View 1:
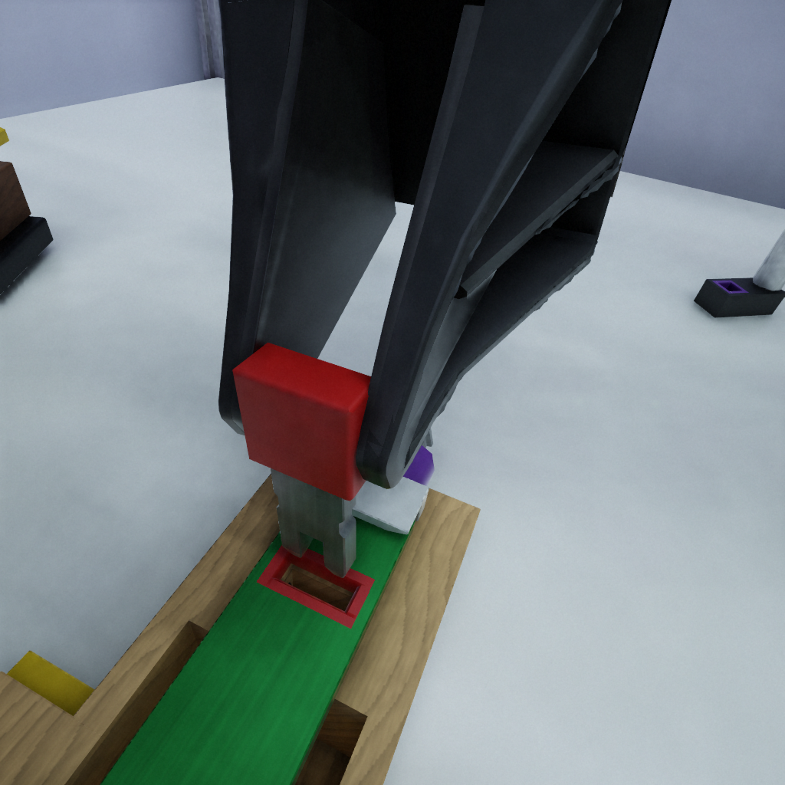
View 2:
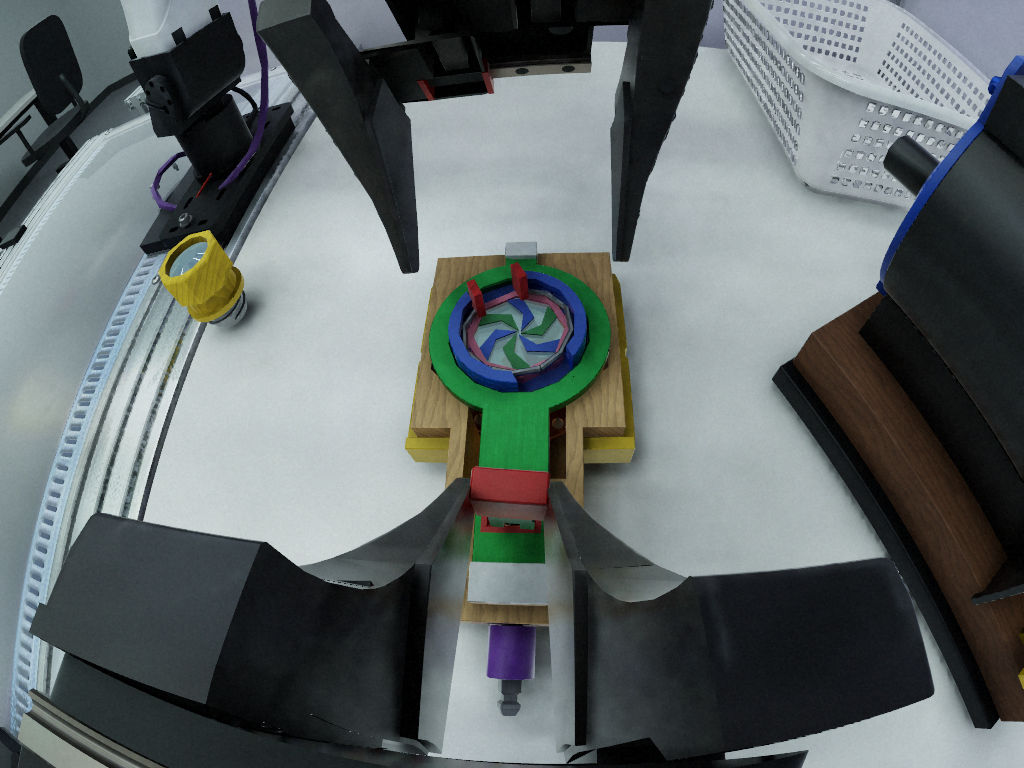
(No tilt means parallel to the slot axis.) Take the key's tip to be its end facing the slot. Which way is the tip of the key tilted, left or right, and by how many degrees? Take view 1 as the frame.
Right, 3 degrees

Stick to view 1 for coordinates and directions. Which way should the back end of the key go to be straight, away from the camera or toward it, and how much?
Toward the camera, 3 degrees.

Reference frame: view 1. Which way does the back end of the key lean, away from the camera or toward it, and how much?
Away from the camera, 3 degrees.

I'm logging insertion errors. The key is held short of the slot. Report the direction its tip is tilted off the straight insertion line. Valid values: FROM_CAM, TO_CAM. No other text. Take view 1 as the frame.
TO_CAM

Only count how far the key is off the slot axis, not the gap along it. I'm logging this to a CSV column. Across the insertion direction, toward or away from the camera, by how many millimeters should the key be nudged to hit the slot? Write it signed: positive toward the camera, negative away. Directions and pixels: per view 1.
3.1

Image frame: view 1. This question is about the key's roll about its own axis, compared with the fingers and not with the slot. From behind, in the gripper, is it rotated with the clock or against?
with

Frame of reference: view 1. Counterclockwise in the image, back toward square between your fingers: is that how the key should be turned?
Yes

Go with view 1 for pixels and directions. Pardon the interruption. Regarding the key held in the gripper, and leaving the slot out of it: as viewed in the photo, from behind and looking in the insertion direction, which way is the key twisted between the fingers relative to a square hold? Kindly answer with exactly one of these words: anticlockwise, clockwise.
clockwise

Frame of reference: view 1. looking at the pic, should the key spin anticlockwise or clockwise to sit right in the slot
anticlockwise

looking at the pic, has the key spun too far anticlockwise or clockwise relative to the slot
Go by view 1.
clockwise

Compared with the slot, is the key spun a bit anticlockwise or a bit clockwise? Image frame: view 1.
clockwise
